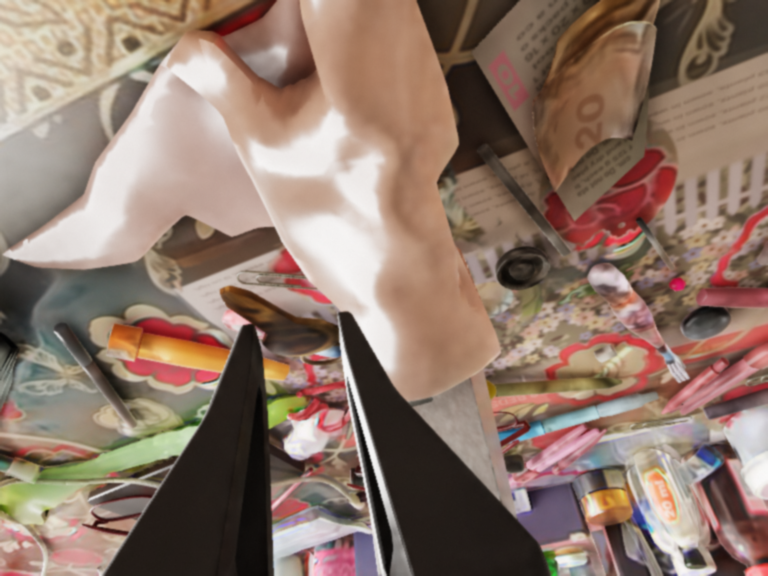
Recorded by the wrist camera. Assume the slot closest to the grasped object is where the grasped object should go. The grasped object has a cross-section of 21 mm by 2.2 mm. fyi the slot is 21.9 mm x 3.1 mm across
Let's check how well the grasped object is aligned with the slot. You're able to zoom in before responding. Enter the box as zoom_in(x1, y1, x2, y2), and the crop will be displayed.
zoom_in(160, 150, 560, 550)
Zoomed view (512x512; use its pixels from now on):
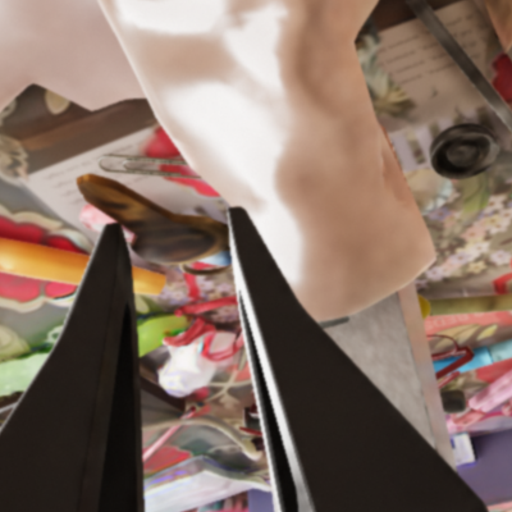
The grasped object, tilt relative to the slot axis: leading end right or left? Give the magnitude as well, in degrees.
right, 1°
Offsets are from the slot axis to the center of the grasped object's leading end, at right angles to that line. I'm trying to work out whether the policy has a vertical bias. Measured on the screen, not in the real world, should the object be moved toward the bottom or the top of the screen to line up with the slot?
Top
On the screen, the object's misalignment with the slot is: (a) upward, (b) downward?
(b) downward
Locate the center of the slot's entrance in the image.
x=318, y=325
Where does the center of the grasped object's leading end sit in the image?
x=228, y=269
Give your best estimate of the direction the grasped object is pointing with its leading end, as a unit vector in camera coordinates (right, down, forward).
[0.37, 0.39, 0.85]
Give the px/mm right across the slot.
2.8
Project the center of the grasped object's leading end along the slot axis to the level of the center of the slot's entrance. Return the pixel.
x=329, y=334
